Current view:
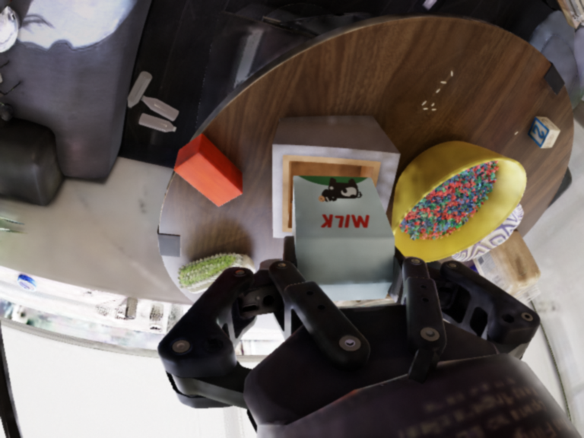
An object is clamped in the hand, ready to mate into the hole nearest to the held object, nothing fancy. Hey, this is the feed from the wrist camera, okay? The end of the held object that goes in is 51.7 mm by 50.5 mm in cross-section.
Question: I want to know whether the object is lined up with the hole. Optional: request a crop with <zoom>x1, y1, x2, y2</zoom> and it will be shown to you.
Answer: <zoom>210, 140, 410, 340</zoom>
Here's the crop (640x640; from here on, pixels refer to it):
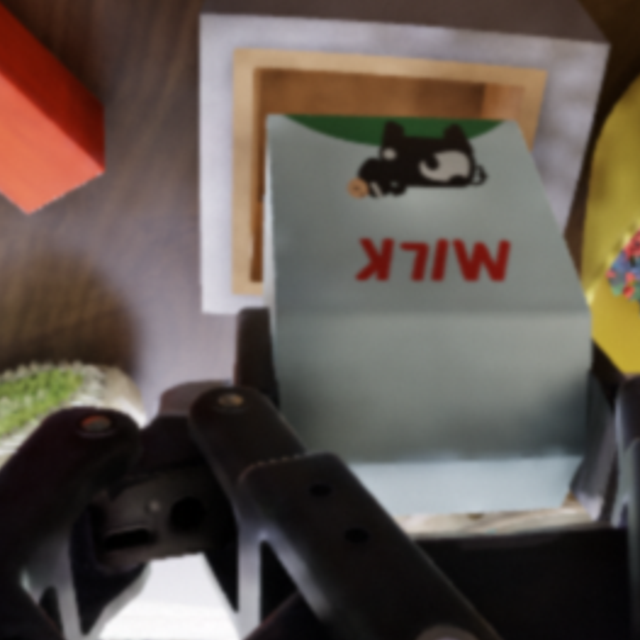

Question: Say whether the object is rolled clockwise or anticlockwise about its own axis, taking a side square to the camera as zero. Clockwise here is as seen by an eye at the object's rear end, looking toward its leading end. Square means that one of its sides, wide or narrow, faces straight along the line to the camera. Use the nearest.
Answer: clockwise

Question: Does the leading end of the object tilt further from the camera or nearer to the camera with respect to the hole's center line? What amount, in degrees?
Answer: 8° nearer

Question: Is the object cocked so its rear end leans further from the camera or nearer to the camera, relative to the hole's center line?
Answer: further

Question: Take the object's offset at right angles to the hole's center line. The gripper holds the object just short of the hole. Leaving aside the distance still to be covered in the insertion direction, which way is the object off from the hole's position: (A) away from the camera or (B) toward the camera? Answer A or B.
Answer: A

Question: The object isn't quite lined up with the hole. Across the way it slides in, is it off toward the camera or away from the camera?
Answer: away

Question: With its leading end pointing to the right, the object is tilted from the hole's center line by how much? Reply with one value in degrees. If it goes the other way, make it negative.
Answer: -2

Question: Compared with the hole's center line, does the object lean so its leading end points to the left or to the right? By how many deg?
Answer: 2° left
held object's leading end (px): (382, 209)
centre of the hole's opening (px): (379, 189)
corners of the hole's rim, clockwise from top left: (253, 67), (527, 85), (482, 293), (247, 281)
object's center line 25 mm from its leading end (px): (396, 293)
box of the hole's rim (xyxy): [247, 67, 527, 293]
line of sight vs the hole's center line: 33°
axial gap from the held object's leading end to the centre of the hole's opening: 6.7 mm
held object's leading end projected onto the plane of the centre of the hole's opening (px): (380, 193)
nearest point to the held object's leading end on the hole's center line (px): (381, 206)
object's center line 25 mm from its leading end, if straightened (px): (390, 281)
